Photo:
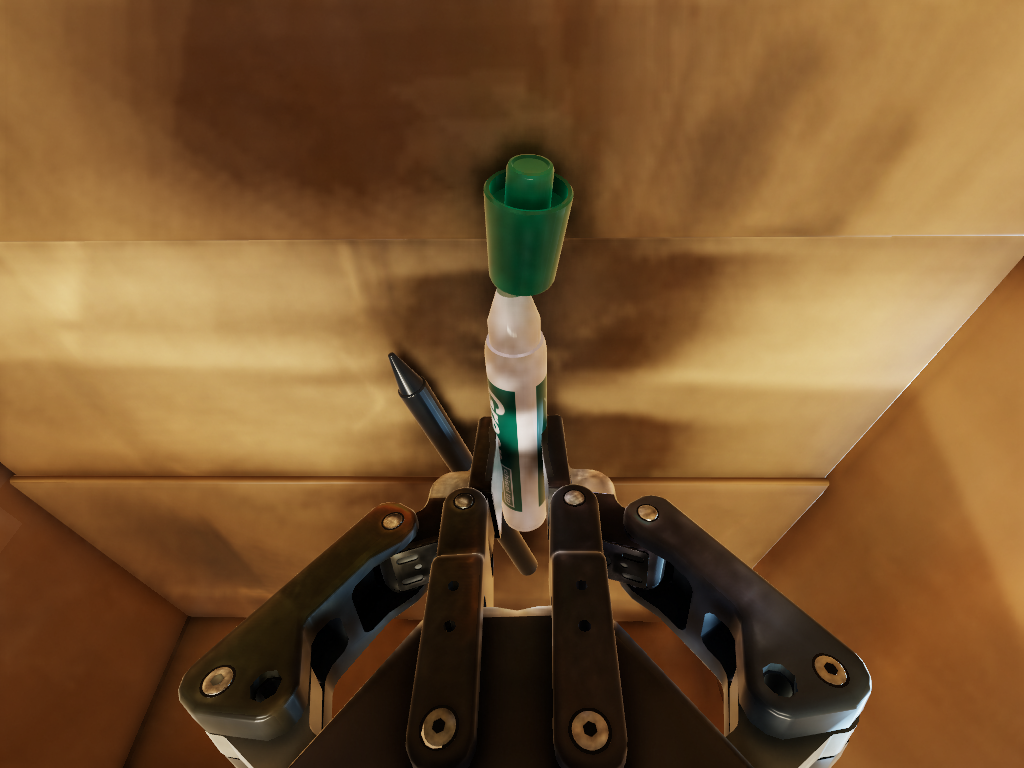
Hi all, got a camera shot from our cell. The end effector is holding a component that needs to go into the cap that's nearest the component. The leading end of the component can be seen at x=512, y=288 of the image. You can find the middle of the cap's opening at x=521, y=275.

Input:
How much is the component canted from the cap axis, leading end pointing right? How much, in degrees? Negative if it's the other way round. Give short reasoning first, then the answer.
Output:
Leading end at x=512, y=288
50 mm back along its center line: x=519, y=417
If it were straight, that would be at x=504, y=407
The difference has a component of 15.4 px right
At about 3.04 px/mm, that's 15.4 / 3.04 = 5.1 mm
Its tail end leans asin(5.1 / 50) = 6° that way, so its leading end points left
So: -6
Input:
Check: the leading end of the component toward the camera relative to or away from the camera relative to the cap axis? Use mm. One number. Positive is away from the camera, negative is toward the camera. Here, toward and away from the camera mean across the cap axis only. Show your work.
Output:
Leading end at x=512, y=288, cap at x=521, y=275
Gap along the axis ≈ 5.5 mm
Pushed straight in, it lands at x=513, y=271
Its miss has a component of 3.5 px away from the camera
Scale that way ≈ 2.51 px/mm
Offset = 3.5 / 2.51 = 1.4 mm
So: 1.4
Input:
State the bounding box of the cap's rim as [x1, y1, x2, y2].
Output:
[492, 257, 551, 294]
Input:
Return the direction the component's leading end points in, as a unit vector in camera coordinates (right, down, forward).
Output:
[-0.05, -0.71, -0.70]
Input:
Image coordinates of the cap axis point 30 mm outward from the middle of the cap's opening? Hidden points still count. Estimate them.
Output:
x=515, y=358
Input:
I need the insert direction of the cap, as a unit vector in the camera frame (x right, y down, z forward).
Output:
[0.05, -0.65, -0.76]
